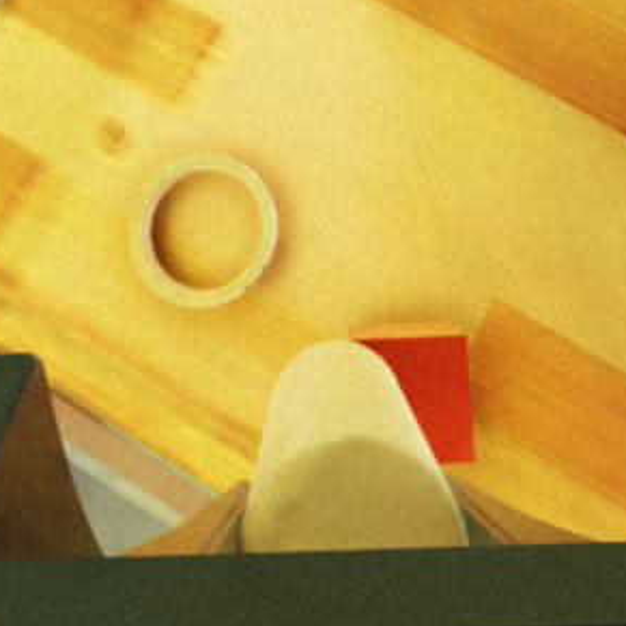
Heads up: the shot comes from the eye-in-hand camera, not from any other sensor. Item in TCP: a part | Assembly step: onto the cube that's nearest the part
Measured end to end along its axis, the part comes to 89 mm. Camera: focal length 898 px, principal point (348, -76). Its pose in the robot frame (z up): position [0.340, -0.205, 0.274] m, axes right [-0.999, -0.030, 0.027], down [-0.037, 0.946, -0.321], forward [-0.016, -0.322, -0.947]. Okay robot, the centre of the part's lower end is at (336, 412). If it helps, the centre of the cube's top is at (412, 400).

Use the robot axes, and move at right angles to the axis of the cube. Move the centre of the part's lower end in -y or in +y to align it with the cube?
+y
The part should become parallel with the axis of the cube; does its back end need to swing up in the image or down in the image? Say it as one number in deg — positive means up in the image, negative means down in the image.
1
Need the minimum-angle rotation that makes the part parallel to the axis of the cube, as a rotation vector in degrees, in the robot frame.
[1, 1, 0]
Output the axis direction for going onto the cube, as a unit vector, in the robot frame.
[0.00, 0.00, -1.00]
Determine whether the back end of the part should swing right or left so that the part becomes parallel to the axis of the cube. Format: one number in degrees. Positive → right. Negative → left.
-1
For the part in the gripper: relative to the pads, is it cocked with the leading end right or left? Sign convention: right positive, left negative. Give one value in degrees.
0
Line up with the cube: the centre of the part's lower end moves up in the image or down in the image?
Down
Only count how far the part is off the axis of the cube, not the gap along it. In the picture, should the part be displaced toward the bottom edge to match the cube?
Yes
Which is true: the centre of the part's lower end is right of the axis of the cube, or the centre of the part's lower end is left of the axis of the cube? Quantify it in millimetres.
Left, 19 mm
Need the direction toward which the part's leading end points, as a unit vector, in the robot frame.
[0.01, -0.02, -1.00]
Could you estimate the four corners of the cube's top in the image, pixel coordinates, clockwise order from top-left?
(351, 338), (467, 334), (476, 464), (355, 469)
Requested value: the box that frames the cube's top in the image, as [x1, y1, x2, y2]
[351, 334, 476, 469]
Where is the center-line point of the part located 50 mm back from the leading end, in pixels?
(343, 477)
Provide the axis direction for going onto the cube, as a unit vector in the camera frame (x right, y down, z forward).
[-0.03, 0.32, 0.95]
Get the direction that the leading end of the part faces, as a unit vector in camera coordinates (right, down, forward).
[-0.04, 0.30, 0.95]
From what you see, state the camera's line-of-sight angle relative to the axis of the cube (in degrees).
11°
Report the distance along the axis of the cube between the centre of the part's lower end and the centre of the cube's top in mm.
Hard to tell from nearly end-on: roughly 7 to 33 mm. A look from the side would settle it.
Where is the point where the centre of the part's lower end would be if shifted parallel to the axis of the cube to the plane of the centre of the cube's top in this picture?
(335, 391)
